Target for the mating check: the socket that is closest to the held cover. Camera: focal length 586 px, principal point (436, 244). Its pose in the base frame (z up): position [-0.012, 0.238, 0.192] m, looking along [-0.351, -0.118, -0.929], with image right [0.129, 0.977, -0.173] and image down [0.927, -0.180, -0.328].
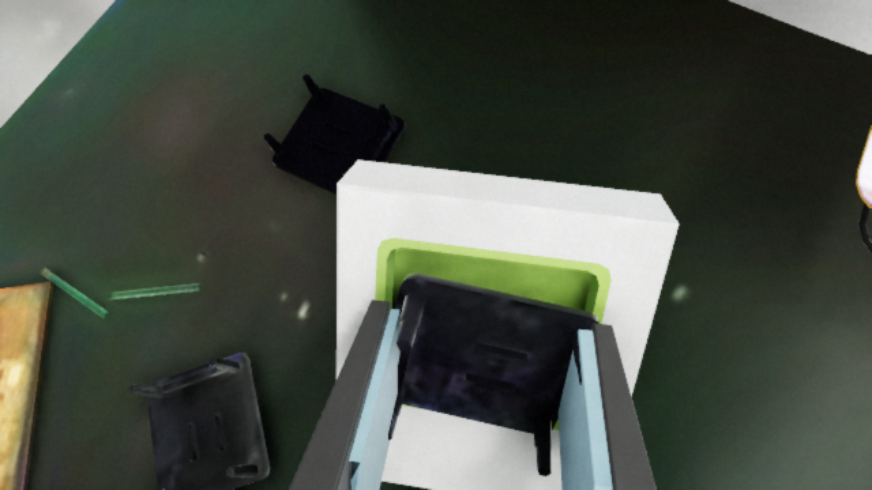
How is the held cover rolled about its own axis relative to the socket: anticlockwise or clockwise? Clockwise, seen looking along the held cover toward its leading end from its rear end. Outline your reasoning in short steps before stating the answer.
Across its leading end, its midline runs from (391, 334) to (574, 375)
Matched to the socket, that would run from (390, 343) to (577, 366)
So it's rolled about 8° clockwise
=> Clockwise
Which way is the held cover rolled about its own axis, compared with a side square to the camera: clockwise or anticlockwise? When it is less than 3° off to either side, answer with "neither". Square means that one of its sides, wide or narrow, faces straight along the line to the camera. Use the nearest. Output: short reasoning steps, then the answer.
Across its leading end, its midline runs from (391, 334) to (574, 375)
Square to the camera, that would run from (390, 347) to (578, 363)
So it's rolled about 10° clockwise
=> Clockwise
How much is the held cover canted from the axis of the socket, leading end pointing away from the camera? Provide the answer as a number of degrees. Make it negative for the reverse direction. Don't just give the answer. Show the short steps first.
If it were straight, the held cover would be seen about 35° from end-on
It's seen about 43° from end-on
Its rear end leans 43 - 35 = 8° further from the camera, so its leading end points nearer to the camera
=> -8
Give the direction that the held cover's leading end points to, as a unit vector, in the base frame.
[-0.78, 0.11, -0.62]
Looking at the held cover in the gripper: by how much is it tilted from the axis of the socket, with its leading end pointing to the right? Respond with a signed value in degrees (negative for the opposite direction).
-1
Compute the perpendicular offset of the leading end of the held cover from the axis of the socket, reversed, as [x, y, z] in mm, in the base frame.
[-0.7, -0.3, 0.6]
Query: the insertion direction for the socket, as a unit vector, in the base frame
[-0.68, 0.10, -0.72]
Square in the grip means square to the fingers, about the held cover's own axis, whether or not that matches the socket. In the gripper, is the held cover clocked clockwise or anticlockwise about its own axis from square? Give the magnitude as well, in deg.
Clockwise, 9°
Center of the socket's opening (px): (482, 339)
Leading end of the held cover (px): (483, 355)
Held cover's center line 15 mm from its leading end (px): (479, 403)
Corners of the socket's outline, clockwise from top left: (386, 245), (602, 272), (568, 424), (380, 396)
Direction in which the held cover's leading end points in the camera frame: [0.11, -0.54, 0.84]
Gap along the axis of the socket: 5.2 mm
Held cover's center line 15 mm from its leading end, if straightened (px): (478, 396)
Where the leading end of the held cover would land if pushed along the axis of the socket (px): (484, 342)
